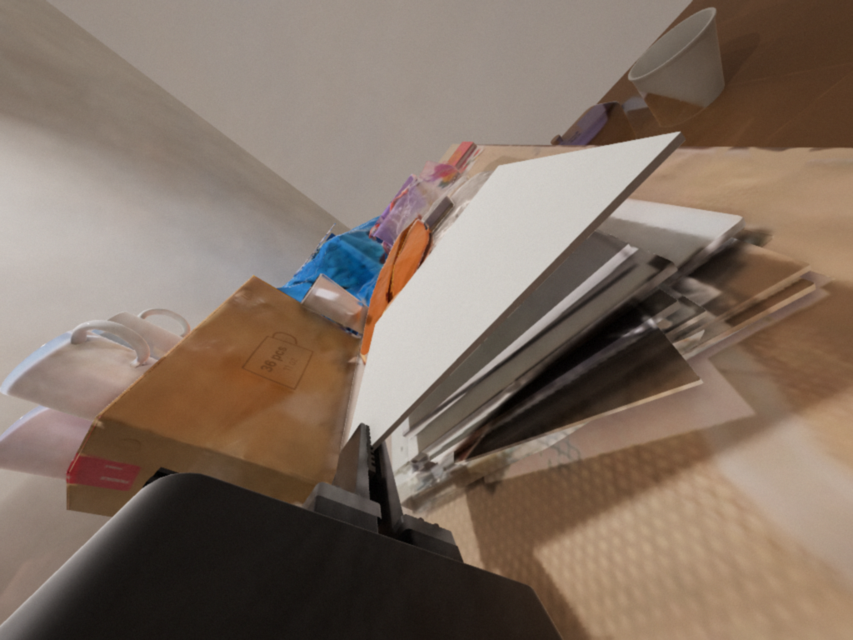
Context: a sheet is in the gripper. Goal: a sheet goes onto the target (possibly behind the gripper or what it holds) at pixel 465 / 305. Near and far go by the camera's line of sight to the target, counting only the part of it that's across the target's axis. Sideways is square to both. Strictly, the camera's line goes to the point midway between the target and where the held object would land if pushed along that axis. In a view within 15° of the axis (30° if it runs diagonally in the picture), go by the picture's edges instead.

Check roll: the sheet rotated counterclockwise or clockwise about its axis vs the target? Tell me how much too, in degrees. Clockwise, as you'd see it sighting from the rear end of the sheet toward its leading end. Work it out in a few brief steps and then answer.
Across its leading end, its midline runs from (366, 376) to (547, 161)
Matched to the target, that would run from (367, 374) to (549, 160)
So it's rolled about 1° counterclockwise
Final answer: 1° counterclockwise
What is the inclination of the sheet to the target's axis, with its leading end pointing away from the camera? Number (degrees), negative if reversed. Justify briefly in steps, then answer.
If it were straight, the sheet would be seen about 67° from end-on
It's seen about 72° from end-on
Its rear end leans 72 - 67 = 5° away from the camera, so its leading end points towards the camera
Final answer: -5
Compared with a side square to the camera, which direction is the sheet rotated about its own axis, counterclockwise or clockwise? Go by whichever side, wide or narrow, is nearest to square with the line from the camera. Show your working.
Across its leading end, its midline runs from (366, 376) to (547, 161)
Square to the camera, that would run from (364, 392) to (529, 166)
So it's rolled about 13° clockwise
Final answer: Clockwise
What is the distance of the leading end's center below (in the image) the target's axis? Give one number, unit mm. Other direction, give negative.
0.9
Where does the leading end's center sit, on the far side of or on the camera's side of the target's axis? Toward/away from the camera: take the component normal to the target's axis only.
Camera's side
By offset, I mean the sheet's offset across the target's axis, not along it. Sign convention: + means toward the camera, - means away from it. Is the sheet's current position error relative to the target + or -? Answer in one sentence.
The error is +.
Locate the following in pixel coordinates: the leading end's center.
(441, 287)
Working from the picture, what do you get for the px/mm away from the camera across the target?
0.5
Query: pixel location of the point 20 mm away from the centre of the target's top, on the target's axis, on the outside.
(451, 293)
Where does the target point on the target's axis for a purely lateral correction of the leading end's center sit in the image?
(429, 277)
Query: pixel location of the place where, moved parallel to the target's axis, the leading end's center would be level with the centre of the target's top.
(481, 318)
